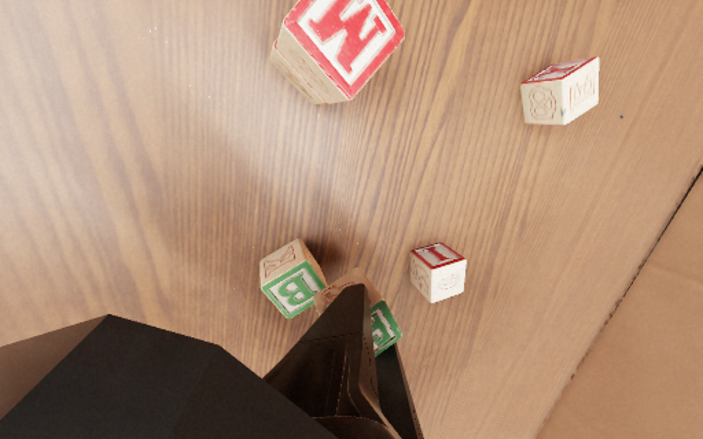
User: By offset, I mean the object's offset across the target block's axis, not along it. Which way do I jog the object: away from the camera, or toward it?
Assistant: toward

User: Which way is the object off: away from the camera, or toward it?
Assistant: away

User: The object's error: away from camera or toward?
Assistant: Away from the camera.

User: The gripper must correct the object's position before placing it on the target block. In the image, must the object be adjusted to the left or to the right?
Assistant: To the left
